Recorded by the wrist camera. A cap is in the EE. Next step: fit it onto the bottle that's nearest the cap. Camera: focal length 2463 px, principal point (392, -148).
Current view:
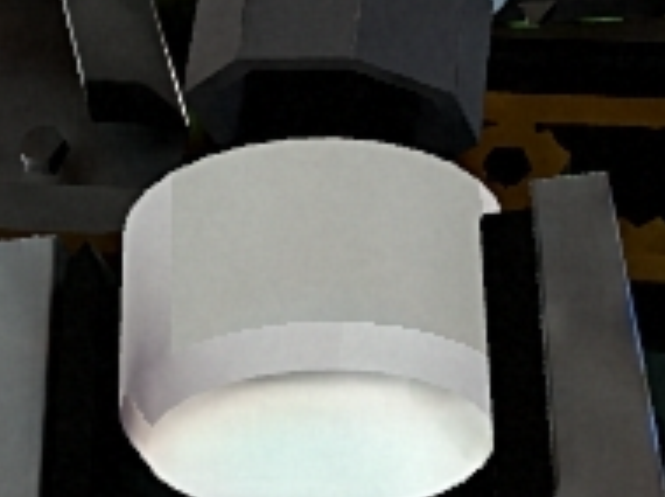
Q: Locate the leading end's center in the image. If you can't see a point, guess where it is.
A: (314, 236)
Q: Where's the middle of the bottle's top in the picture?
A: (330, 120)
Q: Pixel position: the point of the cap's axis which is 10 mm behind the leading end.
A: (318, 396)
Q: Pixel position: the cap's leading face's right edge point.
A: (502, 237)
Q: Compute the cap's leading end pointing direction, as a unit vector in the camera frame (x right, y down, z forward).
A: [-0.04, -0.79, 0.61]
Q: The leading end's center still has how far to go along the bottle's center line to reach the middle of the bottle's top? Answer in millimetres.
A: 5.2 mm
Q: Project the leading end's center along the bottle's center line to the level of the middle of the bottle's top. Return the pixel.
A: (326, 153)
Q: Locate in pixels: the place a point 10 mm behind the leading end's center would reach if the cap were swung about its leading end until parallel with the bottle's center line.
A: (291, 404)
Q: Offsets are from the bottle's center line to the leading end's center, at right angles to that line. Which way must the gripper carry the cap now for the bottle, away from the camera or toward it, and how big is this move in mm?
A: Toward the camera, 4.8 mm.
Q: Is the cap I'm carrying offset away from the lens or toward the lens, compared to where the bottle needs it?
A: It's offset away from the lens.
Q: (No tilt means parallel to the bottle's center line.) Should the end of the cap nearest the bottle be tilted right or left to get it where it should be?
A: right
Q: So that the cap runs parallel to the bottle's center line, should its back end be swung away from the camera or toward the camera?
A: away
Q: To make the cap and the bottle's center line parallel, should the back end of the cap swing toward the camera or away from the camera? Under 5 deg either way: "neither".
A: away
